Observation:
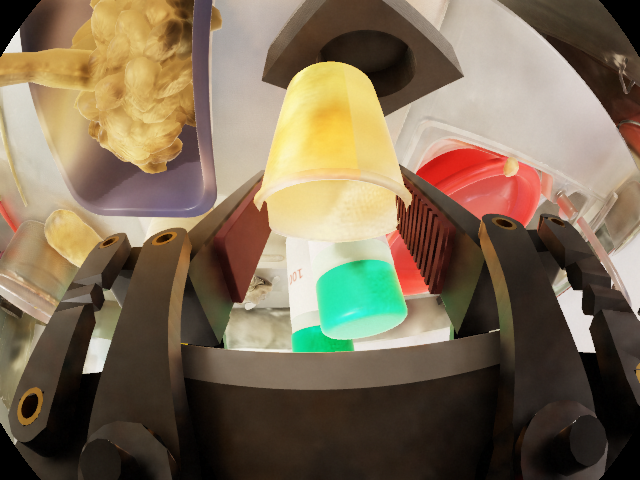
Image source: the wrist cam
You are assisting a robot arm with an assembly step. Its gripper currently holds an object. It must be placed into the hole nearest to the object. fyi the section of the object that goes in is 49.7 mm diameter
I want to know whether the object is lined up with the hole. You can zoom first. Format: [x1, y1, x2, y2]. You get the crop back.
[170, 0, 520, 350]
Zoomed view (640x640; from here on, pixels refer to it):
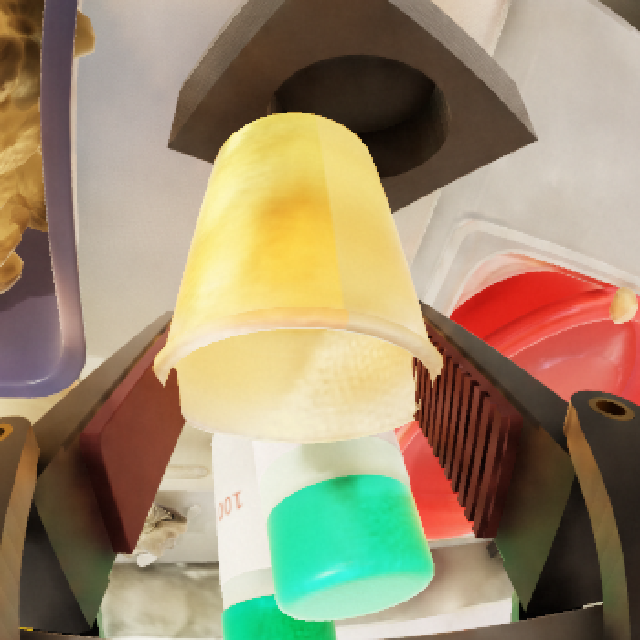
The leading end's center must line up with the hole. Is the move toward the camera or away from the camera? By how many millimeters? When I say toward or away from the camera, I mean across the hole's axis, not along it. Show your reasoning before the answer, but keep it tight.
Leading end at [293, 174], hole at [359, 125]
Gap along the axis ≈ 17.4 mm
Pushed straight in, it lands at [294, 134]
Its miss has a component of 7.4 px away from the camera
Scale that way ≈ 2.21 px/mm
Offset = 7.4 / 2.21 = 3.3 mm
Final answer: Toward, 3.3 mm
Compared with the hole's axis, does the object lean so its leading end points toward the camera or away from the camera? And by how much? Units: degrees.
Away, 10°
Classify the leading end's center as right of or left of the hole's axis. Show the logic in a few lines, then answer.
Leading end at [293, 174], hole at [359, 125]
Gap along the axis ≈ 17.4 mm
Pushed straight in, it lands at [294, 134]
Its miss has a component of 65.3 px left
Scale that way ≈ 3.31 px/mm
Offset = 65.3 / 3.31 = 19.7 mm
Final answer: Left
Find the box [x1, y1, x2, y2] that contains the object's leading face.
[214, 111, 372, 226]
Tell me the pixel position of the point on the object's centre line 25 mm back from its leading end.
[295, 234]
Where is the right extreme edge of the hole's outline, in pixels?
[449, 130]
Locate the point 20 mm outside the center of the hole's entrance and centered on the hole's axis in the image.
[363, 173]
